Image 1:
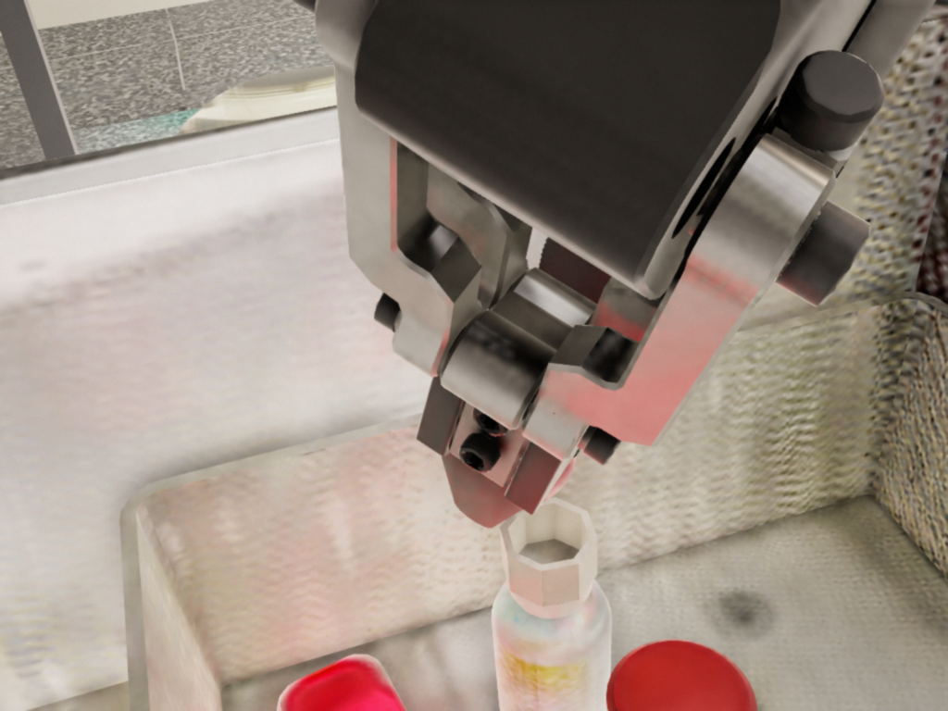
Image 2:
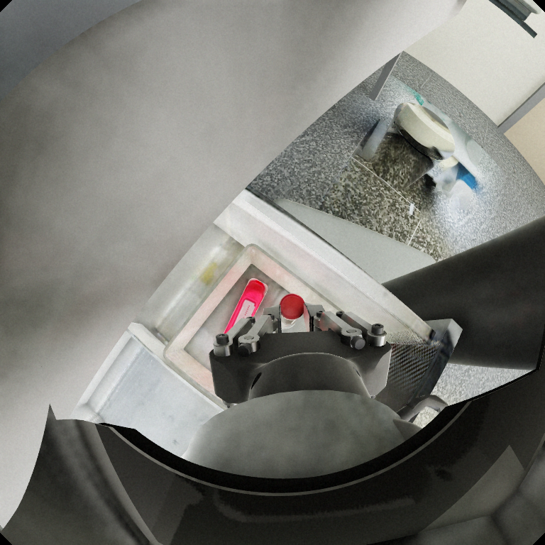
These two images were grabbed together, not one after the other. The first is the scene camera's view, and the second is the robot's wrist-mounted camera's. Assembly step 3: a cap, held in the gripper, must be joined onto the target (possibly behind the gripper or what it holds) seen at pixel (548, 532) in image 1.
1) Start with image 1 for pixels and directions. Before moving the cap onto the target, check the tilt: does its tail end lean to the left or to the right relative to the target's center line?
left
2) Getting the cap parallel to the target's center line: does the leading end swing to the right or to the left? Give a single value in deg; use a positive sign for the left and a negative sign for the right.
5
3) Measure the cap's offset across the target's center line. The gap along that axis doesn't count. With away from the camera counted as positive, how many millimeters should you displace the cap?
-4 mm
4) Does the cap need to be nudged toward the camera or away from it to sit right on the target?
Toward it
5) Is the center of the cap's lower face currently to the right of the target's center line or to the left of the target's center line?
left
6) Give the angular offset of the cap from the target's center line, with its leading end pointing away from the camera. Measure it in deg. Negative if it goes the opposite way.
6
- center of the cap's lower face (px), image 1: [511, 461]
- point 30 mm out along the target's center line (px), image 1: [544, 408]
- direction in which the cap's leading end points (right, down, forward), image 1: [0.16, 0.71, 0.68]
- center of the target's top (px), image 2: [289, 316]
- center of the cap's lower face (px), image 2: [291, 307]
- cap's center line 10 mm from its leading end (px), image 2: [291, 306]
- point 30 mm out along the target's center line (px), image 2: [294, 315]
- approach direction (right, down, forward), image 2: [-0.09, 0.21, 0.97]
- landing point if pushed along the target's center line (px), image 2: [289, 308]
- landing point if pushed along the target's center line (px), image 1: [515, 516]
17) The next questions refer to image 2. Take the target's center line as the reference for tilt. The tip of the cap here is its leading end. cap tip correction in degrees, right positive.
-8
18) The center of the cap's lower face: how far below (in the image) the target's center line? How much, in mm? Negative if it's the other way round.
-7
